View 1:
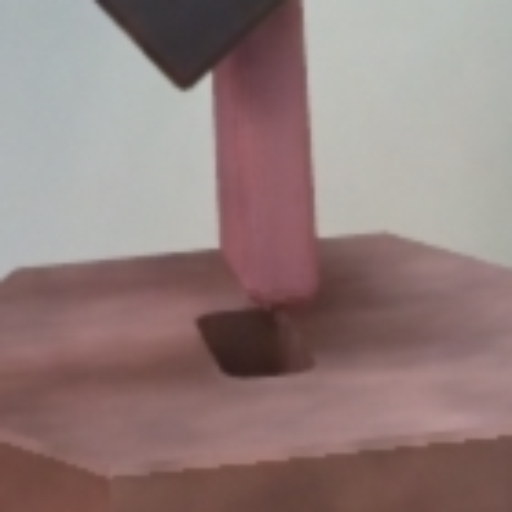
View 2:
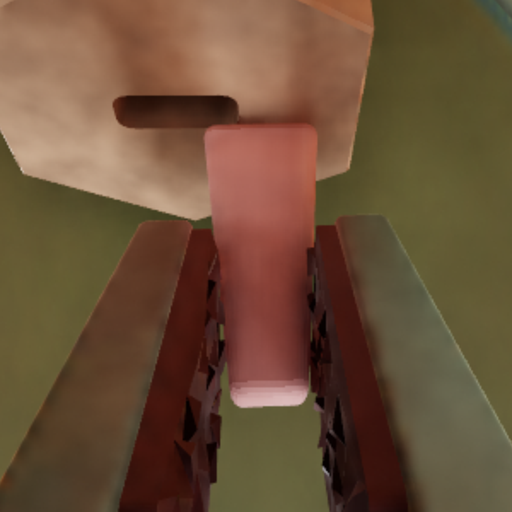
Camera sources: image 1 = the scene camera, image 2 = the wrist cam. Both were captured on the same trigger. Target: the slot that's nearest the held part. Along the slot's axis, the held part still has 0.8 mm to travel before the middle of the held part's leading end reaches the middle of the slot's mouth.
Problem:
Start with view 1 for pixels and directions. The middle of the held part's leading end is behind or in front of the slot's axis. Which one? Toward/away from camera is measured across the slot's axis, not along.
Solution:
Behind

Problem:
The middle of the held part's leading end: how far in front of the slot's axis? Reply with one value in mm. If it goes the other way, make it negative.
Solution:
-10.3

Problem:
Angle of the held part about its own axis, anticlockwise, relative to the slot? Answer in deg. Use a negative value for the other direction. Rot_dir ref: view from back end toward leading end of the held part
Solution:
0

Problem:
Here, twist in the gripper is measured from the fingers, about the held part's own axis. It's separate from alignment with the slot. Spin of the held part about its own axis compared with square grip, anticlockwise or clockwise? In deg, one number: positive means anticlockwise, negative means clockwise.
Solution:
-1

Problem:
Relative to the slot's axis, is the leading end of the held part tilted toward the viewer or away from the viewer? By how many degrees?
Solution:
1° toward

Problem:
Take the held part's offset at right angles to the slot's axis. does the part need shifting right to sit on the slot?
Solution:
no

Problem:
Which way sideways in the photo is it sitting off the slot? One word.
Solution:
right

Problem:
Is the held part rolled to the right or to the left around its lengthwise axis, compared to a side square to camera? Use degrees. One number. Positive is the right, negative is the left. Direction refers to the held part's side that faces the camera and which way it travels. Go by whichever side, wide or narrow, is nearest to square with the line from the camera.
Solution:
9
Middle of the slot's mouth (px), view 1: (254, 342)
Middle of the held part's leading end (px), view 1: (269, 283)
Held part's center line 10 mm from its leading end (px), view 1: (262, 136)
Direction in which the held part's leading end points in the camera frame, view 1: [0.04, 0.96, 0.29]
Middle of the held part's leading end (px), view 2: (260, 131)
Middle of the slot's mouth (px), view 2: (176, 112)
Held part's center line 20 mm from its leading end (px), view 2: (265, 276)
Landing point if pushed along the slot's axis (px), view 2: (260, 126)
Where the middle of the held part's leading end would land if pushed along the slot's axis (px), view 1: (270, 294)

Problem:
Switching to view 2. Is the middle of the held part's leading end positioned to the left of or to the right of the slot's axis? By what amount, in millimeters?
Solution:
10.2 mm right
